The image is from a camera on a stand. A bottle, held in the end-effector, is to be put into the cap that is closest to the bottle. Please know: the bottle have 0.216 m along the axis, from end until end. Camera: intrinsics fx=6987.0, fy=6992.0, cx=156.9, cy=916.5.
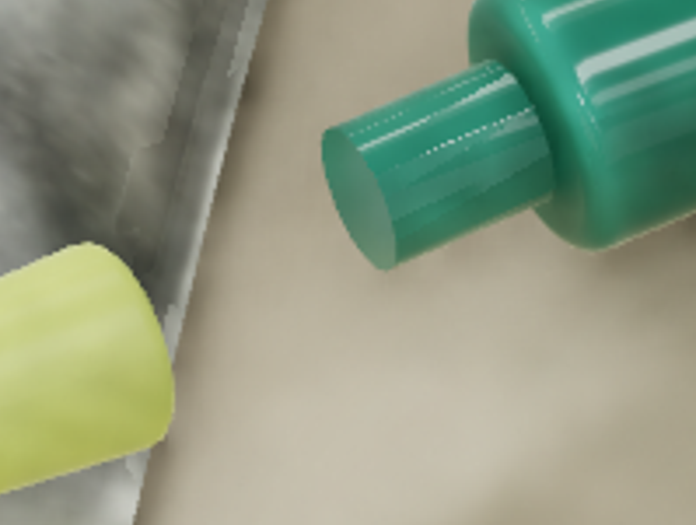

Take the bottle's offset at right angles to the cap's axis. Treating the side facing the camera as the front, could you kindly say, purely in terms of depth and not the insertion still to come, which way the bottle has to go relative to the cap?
Toward the back
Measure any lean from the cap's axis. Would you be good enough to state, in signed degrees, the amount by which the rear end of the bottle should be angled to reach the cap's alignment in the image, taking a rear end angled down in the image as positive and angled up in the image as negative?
+3°
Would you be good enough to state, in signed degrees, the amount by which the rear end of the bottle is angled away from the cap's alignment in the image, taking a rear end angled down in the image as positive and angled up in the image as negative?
-3°
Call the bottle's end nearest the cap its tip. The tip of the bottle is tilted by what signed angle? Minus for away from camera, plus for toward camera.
-5°
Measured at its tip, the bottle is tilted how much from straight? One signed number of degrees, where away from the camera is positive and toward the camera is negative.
+5°
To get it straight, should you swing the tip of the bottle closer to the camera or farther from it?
closer
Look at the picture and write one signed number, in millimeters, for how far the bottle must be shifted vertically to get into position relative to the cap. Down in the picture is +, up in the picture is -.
+3.0 mm
